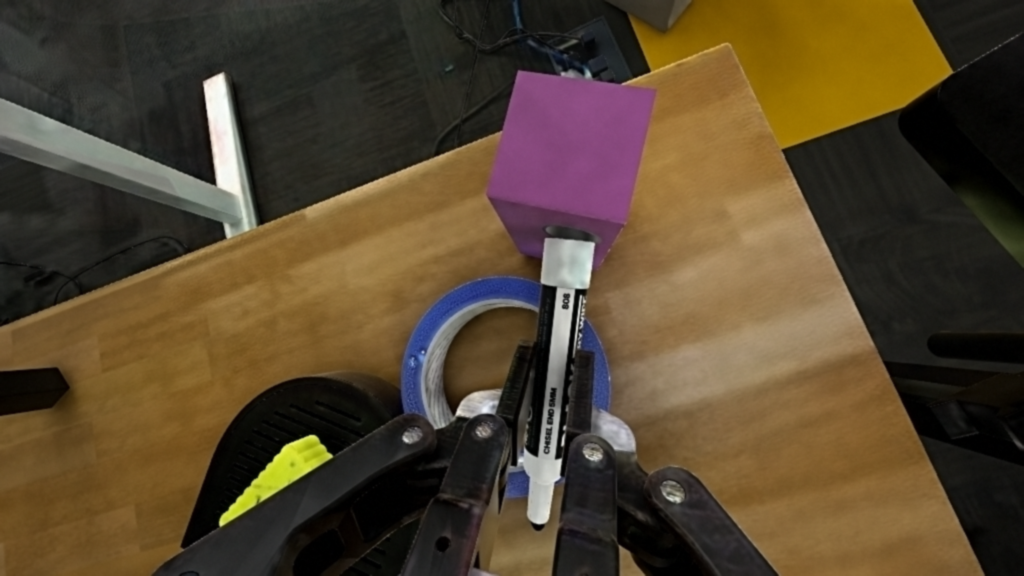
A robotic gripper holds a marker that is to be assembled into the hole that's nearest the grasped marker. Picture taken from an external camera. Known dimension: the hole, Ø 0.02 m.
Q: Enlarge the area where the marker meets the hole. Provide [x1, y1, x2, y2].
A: [470, 220, 690, 440]
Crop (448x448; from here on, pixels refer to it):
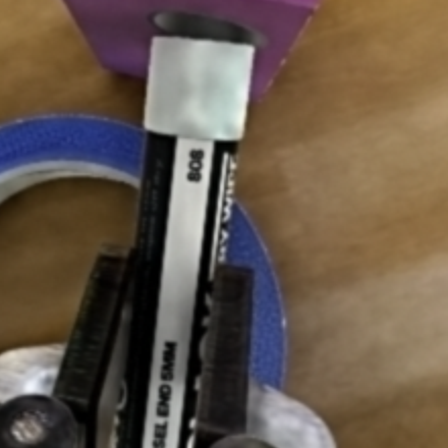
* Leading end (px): [203, 41]
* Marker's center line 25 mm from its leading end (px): [187, 177]
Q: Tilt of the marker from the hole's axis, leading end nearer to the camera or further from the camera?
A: Nearer
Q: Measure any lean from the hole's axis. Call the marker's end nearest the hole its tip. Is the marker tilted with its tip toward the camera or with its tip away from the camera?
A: It's tilted 11.7° with its tip toward the camera.
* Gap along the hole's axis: 2.8 mm
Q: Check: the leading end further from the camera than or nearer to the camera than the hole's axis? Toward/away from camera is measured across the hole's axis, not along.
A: Nearer
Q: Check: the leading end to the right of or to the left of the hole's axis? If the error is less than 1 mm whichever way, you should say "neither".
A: neither
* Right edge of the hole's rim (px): [260, 42]
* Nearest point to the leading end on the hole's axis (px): [203, 45]
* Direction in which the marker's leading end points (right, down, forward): [0.10, -0.99, -0.12]
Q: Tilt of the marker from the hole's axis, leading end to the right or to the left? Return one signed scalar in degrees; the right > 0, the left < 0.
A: -7.1
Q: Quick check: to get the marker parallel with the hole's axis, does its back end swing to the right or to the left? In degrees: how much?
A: 7.1 degrees left
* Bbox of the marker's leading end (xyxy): [152, 36, 254, 46]
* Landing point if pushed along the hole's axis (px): [206, 26]
